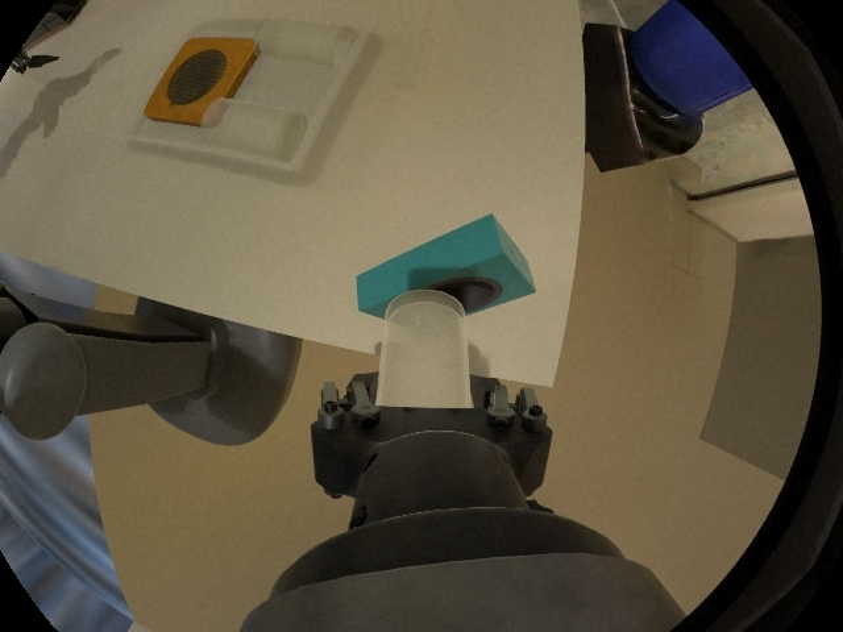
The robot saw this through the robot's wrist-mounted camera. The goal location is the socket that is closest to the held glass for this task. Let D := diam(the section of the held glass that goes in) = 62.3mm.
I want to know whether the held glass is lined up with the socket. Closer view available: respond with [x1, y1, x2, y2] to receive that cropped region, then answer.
[300, 270, 520, 490]
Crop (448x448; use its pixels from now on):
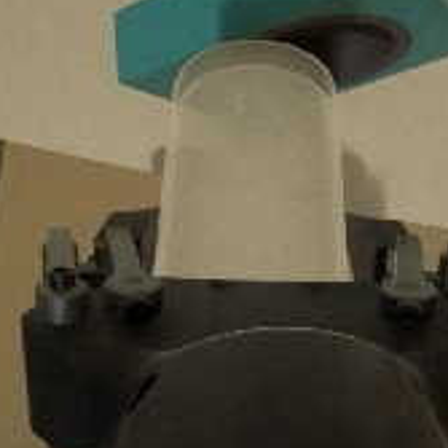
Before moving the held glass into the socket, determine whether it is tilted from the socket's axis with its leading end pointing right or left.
right
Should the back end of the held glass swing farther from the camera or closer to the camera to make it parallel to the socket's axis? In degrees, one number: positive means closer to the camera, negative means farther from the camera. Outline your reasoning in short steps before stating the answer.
If it were straight, the held glass would be seen about 70° from end-on
It's seen about 52° from end-on
Its back end leans 70 - 52 = 18° closer to the camera, so its leading end points farther from the camera
Answer: -18
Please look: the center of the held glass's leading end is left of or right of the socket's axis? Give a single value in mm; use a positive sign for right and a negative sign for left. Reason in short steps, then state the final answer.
Leading end at (255, 89), socket at (318, 58)
Gap along the axis ≈ 10.4 mm
Pushed straight in, it lands at (251, 64)
Its miss has a component of 67.4 px left
Scale that way ≈ 2.53 px/mm
Offset = 67.4 / 2.53 = 26.6 mm
Answer: -26.6
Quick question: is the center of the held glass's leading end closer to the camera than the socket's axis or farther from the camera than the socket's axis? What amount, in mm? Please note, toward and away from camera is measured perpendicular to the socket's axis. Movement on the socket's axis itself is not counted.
Can't tell exactly from this view: somewhere between 11.0 mm closer and 2.0 mm farther. I'd look again from closer, or from another side.
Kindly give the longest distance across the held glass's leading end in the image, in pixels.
154 px
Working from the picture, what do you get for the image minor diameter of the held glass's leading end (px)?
95 px
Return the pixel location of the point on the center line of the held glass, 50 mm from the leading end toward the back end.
(252, 203)
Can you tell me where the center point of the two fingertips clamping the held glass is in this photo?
(251, 217)
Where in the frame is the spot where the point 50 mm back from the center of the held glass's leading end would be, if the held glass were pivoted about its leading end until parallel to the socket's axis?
(274, 216)
